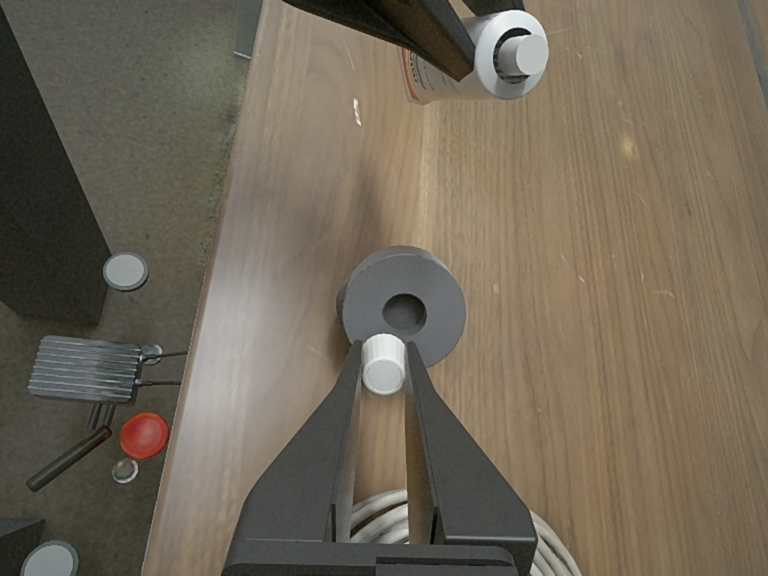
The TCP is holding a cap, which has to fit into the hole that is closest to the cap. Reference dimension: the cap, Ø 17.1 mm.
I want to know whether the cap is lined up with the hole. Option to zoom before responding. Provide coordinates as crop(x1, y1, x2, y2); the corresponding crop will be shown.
crop(310, 250, 450, 390)
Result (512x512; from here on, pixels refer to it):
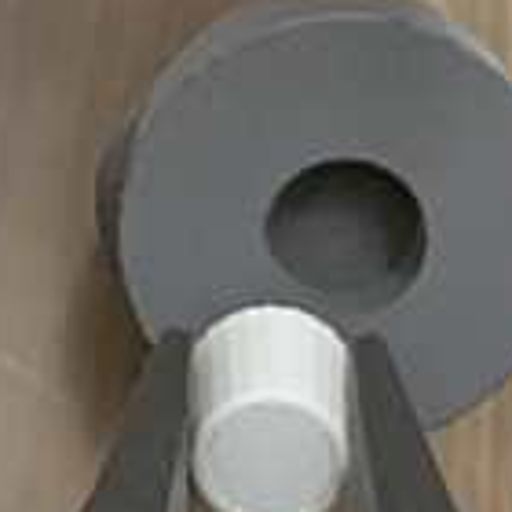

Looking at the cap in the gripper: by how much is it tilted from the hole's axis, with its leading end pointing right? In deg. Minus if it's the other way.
1.3

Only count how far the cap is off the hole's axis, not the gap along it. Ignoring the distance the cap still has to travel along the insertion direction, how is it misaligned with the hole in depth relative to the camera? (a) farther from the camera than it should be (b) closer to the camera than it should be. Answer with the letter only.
a

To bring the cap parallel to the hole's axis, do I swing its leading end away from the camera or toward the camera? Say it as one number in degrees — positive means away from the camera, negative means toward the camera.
4.7

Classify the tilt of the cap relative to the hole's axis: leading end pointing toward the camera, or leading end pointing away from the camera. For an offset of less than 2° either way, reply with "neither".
toward

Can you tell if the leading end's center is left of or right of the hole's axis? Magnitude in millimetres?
left, 9.9 mm

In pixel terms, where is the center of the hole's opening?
[344, 239]

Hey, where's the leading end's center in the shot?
[270, 382]

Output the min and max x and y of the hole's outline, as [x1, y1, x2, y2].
[261, 158, 428, 318]

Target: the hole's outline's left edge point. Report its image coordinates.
[262, 249]

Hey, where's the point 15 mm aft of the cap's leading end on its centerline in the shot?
[270, 453]

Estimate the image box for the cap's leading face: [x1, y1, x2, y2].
[184, 303, 355, 458]

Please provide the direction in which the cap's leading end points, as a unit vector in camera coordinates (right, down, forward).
[0.00, -0.31, 0.95]

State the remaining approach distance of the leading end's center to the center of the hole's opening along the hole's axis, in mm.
35.0 mm

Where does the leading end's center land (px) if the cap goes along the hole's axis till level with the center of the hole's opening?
[265, 276]

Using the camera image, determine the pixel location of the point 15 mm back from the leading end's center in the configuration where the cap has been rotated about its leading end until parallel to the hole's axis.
[272, 441]

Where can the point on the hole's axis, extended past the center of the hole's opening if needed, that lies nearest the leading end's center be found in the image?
[364, 338]

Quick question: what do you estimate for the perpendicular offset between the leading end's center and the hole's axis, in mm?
10.5 mm
